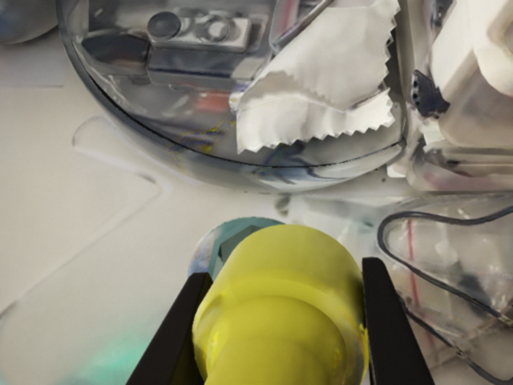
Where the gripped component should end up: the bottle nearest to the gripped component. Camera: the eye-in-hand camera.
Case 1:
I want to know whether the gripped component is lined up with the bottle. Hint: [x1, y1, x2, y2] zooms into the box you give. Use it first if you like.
[150, 75, 460, 385]
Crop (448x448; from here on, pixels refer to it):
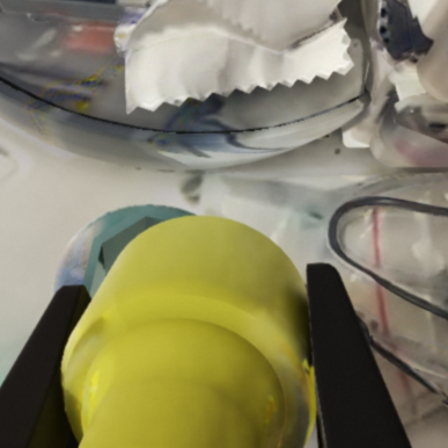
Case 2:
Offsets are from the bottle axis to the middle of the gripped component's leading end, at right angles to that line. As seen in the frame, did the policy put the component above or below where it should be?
Below
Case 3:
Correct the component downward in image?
No
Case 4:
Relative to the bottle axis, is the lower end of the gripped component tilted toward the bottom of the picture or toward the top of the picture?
Up
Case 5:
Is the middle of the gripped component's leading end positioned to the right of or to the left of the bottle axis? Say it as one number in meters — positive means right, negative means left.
0.0062
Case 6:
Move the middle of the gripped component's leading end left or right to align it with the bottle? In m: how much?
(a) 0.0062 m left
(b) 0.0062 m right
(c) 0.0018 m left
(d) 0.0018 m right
a
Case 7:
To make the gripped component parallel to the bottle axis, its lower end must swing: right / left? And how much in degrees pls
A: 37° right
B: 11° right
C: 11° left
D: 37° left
C
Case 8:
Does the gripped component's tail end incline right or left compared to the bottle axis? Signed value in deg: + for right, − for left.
-11
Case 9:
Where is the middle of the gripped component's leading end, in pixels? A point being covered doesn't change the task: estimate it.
(206, 314)
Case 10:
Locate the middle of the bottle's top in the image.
(158, 282)
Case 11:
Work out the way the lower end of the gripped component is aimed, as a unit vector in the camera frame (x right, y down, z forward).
[0.16, -0.23, 0.96]
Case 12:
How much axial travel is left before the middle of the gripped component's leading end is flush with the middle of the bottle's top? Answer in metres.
Hard to tell when looking along the axis: roughly 0.0040 to 0.0180 m. A side view would settle it.
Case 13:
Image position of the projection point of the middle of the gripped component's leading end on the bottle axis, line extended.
(160, 269)
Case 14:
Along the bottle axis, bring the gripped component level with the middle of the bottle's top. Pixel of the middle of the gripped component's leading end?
(201, 324)
